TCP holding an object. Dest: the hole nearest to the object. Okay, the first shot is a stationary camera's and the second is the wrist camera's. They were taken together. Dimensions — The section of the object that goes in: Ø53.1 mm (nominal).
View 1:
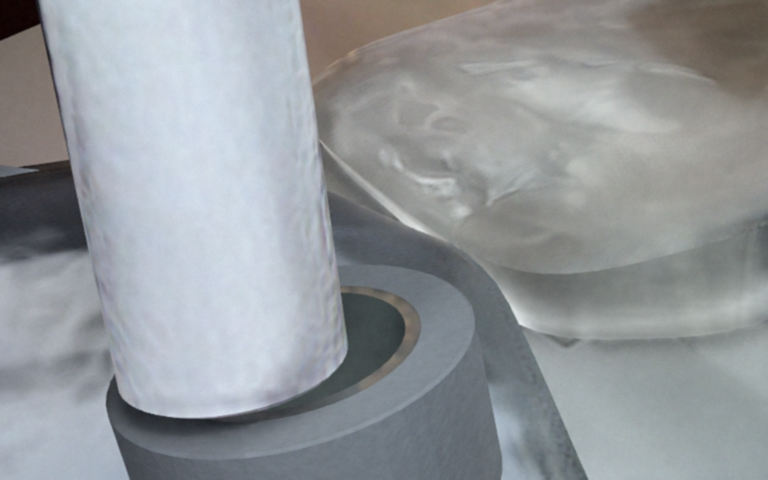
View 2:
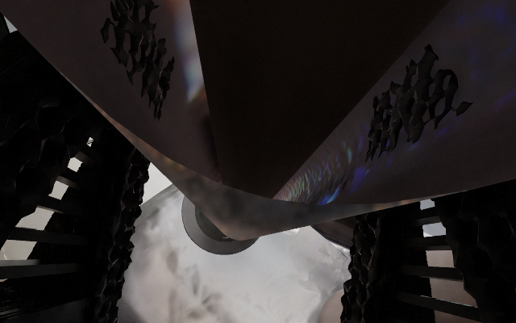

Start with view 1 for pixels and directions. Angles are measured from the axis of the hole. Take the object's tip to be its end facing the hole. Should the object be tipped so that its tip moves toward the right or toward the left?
Its tip should move toward the right.
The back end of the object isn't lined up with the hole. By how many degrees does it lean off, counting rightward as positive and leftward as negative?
+5.5°
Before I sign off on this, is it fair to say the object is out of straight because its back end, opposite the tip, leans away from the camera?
Yes
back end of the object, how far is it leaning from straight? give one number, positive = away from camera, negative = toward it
+2.8°
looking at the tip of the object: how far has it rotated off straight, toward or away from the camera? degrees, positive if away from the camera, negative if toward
-2.8°
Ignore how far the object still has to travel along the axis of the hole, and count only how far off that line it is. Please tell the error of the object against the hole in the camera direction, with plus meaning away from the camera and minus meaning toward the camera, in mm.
-7.6 mm
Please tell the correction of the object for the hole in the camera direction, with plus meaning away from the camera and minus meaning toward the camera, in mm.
+7.6 mm
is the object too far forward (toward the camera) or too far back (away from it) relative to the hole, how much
too far forward, 7.6 mm
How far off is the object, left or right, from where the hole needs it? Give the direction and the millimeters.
13.4 mm left
